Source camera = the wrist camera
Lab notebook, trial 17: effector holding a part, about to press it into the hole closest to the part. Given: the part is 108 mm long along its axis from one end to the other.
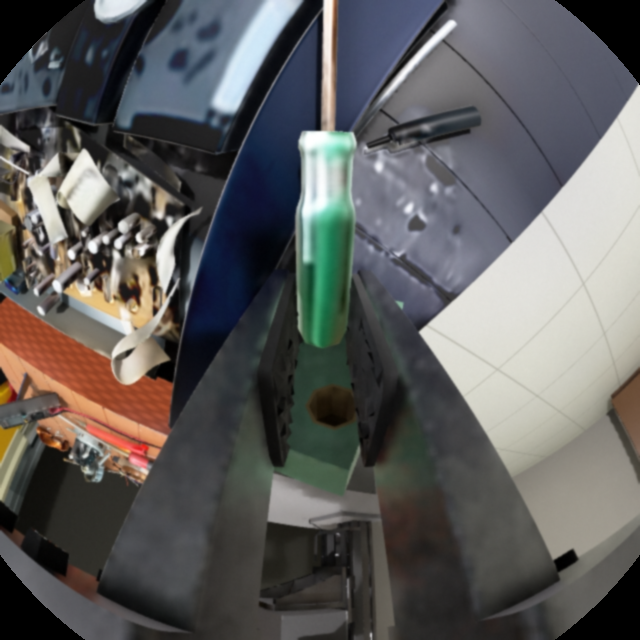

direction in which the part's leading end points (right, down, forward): [-0.02, 0.77, 0.64]
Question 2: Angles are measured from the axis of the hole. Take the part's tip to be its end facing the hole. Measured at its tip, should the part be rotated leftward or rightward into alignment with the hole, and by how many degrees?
Rightward, 2°
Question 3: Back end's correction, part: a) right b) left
b
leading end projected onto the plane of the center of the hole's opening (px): (322, 405)
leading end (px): (322, 334)
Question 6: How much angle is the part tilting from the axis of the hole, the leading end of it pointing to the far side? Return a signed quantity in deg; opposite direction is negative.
1
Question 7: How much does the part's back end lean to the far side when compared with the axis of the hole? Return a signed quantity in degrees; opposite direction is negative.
-1
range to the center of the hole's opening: 10.9 cm
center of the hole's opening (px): (333, 405)
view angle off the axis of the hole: 34°
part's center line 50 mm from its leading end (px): (327, 152)
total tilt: 2°
